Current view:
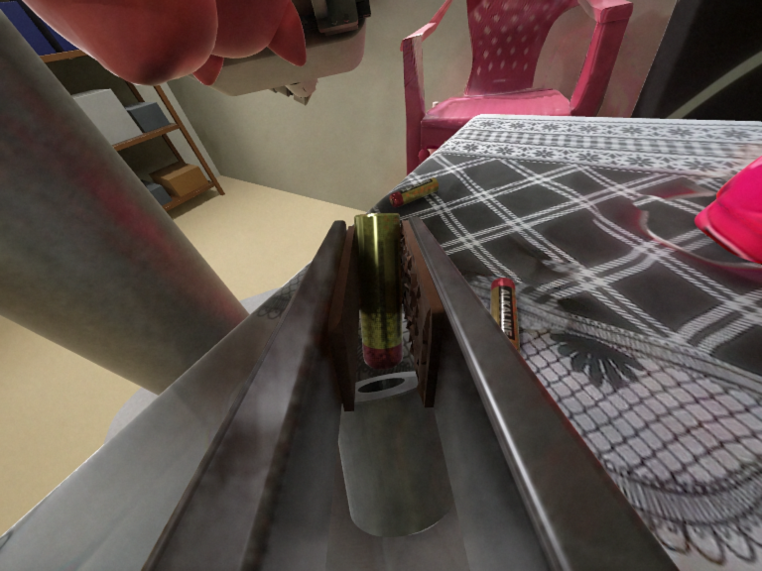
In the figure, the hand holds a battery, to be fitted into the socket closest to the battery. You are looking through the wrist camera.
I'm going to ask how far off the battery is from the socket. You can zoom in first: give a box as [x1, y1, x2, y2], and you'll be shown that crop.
[310, 220, 510, 420]
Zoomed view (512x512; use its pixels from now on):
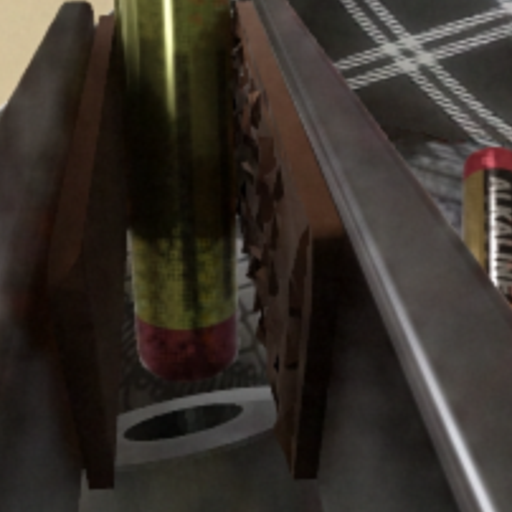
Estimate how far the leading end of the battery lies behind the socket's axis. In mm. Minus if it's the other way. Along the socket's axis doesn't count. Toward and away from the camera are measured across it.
0
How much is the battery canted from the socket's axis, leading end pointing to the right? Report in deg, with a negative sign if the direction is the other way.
-7.6
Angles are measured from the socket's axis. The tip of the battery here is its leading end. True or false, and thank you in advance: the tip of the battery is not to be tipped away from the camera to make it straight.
True
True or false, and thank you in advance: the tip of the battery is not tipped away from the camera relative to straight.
False
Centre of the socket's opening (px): (183, 421)
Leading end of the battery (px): (189, 366)
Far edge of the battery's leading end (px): (186, 344)
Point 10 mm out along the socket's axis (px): (168, 346)
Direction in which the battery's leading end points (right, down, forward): [0.04, 0.97, 0.25]
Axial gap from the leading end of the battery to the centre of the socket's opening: 7 mm
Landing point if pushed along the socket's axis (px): (199, 417)
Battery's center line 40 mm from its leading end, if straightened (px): (132, 87)
